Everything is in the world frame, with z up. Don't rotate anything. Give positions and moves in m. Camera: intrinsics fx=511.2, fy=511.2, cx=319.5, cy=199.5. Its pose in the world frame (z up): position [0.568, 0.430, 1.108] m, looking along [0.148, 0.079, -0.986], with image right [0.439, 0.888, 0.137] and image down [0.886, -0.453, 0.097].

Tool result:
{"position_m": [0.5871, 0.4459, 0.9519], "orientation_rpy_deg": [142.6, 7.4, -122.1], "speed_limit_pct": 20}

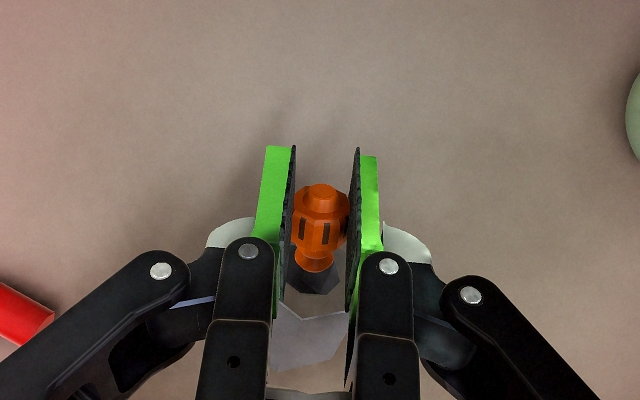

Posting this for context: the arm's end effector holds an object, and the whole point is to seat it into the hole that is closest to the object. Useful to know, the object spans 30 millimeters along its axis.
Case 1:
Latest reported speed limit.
20%
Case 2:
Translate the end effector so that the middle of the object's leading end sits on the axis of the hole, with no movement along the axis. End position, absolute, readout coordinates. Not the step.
[0.5858, 0.4471, 0.9492]
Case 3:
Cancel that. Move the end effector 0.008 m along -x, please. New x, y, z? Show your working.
Now at [0.5871, 0.4459, 0.9519]
Move by [-0.0080, 0.0000, 0.0000]
x: 0.5871 - 0.0080 = 0.5791
y: 0.4459 + 0.0000 = 0.4459
z: 0.9519 + 0.0000 = 0.9519
Final answer: [0.5791, 0.4459, 0.9519]
